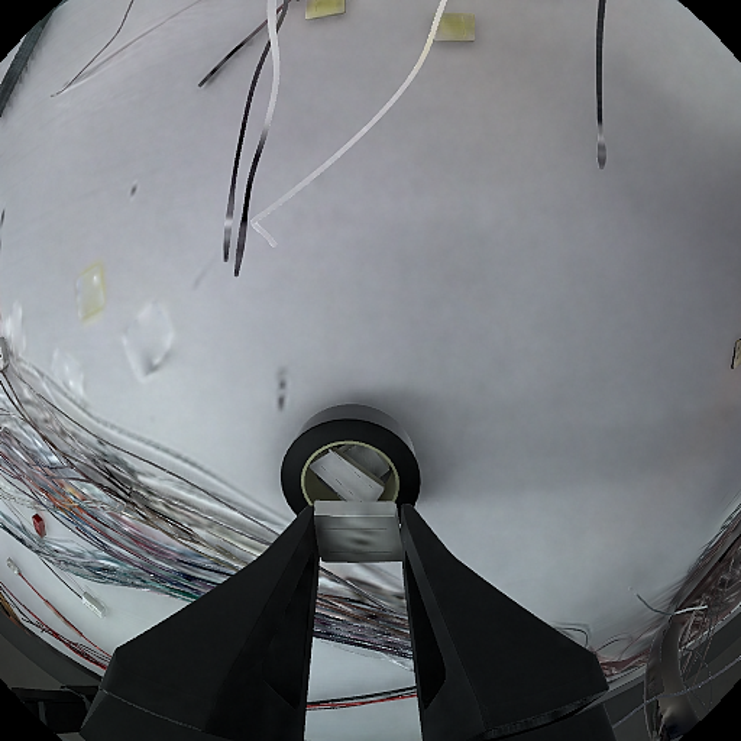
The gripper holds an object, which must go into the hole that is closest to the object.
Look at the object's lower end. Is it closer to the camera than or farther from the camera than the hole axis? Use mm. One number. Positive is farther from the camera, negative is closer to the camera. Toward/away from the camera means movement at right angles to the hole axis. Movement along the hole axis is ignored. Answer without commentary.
-1

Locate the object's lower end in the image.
(360, 524)

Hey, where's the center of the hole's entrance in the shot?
(349, 486)

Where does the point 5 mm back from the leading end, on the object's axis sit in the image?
(359, 533)

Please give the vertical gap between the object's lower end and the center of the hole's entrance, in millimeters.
26 mm

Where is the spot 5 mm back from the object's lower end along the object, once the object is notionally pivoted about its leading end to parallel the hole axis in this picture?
(359, 533)

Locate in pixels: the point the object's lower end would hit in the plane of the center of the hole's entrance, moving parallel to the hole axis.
(362, 485)
